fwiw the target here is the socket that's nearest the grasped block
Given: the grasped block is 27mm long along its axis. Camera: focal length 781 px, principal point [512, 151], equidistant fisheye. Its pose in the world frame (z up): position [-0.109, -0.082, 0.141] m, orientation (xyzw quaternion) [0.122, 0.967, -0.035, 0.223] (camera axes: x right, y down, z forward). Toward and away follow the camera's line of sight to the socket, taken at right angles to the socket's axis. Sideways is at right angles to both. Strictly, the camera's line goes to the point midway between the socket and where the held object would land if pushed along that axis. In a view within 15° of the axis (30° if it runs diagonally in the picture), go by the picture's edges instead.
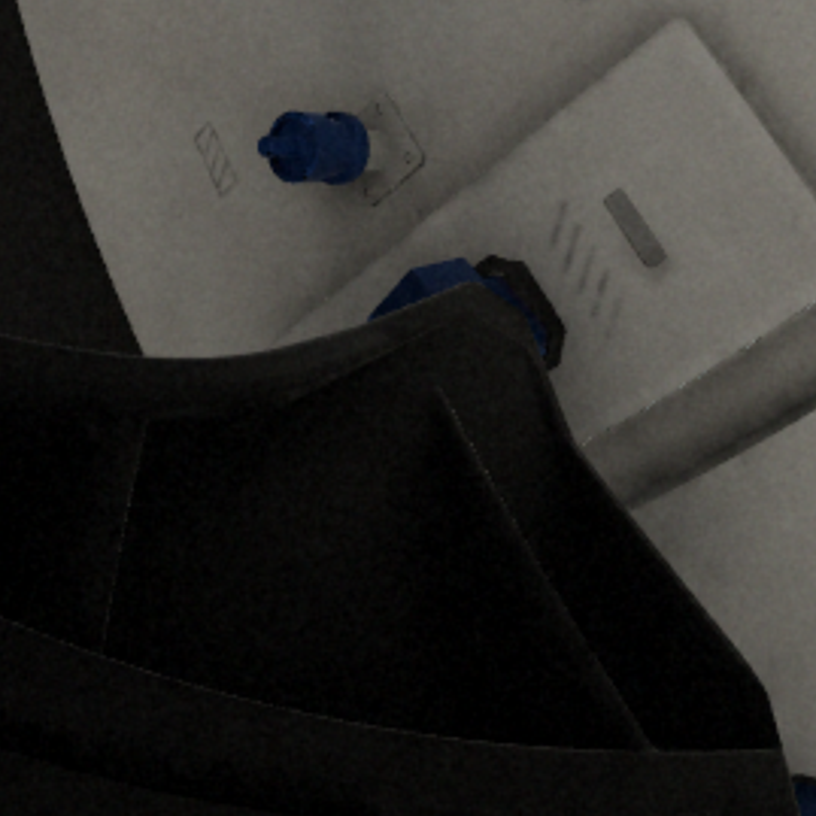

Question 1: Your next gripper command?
It's lined up and straight, so push it straight in.
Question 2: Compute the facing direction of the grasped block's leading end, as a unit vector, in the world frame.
[0.02, -0.01, -1.00]
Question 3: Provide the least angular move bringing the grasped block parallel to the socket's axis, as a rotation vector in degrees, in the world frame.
[0, 1, 0]
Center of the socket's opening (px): [513, 317]
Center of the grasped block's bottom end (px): [508, 315]
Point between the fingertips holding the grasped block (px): [457, 322]
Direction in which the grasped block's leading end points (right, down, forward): [0.42, 0.01, 0.91]
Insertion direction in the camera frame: [0.44, 0.01, 0.90]
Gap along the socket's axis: 1.4 mm
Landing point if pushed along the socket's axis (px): [512, 314]
